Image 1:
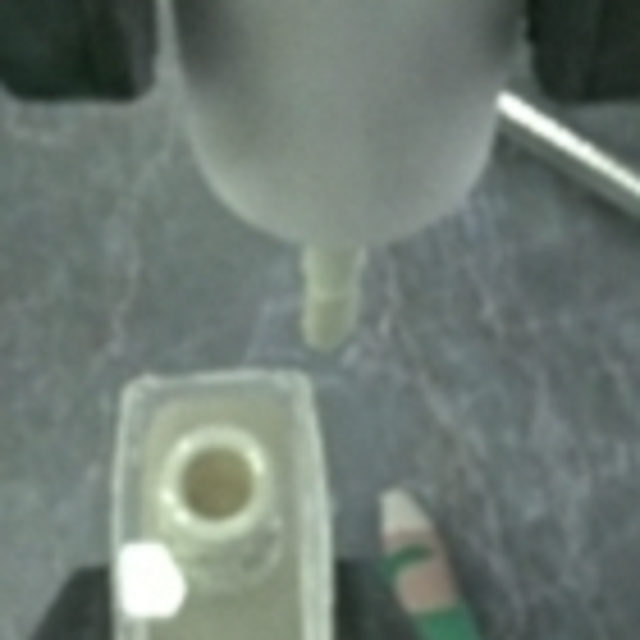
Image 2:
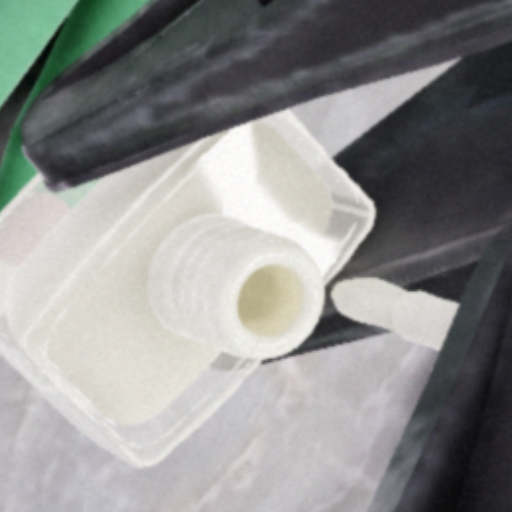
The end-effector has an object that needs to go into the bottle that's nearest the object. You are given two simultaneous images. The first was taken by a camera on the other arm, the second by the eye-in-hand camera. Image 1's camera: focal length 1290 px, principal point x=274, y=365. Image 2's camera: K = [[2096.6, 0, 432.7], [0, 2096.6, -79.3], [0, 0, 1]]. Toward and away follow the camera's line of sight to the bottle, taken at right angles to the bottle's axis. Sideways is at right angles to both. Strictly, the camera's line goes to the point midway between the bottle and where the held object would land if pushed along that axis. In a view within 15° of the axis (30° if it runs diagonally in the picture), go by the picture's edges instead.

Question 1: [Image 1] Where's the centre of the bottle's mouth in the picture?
x=218, y=482
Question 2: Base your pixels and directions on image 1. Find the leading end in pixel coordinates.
x=330, y=336
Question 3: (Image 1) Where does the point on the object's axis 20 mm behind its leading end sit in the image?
x=337, y=188
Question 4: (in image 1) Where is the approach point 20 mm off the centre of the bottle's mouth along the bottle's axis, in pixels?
x=209, y=399
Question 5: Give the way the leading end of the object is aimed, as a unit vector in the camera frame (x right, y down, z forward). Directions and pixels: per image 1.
[0.02, 0.39, 0.92]
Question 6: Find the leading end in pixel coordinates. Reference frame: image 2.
x=344, y=291
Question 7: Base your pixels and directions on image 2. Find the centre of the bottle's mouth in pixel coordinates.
x=272, y=300
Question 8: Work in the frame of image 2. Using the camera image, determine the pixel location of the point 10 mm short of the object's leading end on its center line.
x=410, y=314
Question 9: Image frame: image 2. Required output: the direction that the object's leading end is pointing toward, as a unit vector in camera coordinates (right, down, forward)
[-0.53, -0.02, 0.85]
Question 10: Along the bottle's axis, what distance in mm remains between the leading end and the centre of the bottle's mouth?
26.8 mm
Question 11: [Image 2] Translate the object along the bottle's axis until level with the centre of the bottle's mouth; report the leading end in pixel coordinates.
x=201, y=248
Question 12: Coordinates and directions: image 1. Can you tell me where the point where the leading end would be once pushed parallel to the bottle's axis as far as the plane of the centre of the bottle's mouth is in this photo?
x=316, y=460
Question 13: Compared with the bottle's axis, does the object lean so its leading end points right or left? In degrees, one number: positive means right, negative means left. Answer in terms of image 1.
2
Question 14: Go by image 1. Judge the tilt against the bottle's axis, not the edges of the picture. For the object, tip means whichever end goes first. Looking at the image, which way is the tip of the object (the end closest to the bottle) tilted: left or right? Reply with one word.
right
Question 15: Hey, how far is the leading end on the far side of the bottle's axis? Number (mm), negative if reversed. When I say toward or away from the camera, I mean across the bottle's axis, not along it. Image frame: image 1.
2.2
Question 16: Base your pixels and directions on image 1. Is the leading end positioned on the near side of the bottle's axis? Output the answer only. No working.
no
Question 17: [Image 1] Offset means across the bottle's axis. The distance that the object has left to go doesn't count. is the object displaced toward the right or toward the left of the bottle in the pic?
toward the right
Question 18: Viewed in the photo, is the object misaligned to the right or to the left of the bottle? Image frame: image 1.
Right
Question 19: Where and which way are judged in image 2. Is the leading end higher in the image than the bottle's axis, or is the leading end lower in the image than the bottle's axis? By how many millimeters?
higher, 2.5 mm
